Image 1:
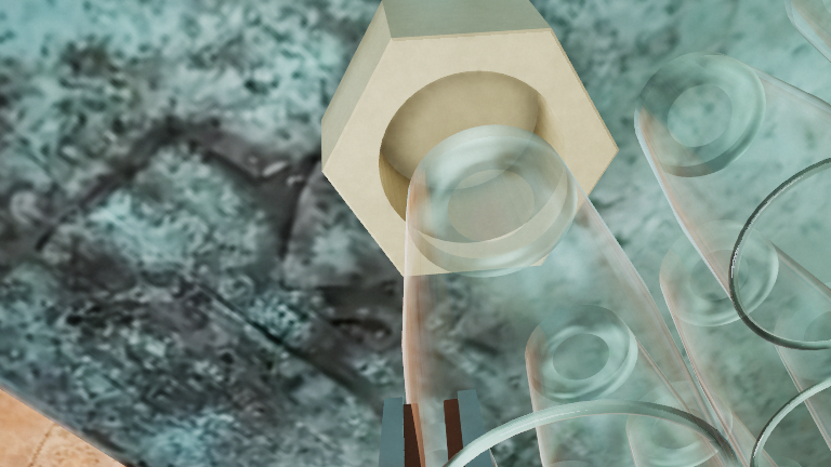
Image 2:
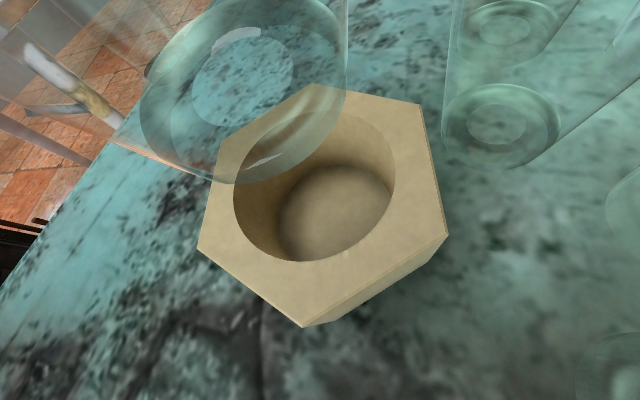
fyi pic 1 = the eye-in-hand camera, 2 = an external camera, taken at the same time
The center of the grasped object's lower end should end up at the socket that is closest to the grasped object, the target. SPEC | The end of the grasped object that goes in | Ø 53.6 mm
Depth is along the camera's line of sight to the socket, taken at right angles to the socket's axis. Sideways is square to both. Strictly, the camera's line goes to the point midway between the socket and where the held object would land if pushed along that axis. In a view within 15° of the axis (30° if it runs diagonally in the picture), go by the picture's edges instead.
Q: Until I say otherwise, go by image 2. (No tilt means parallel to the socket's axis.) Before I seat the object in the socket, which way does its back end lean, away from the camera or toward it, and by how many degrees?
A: Toward the camera, by 7.5 degrees.

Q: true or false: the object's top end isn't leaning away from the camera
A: true

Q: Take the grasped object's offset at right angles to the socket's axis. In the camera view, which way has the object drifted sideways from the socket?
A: To the left

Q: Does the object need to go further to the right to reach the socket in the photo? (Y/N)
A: Y

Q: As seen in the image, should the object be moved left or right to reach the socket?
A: Right

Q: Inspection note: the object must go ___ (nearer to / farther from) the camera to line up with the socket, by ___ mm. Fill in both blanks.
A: Nearer to, 4.8 mm

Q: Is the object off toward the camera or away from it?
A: away
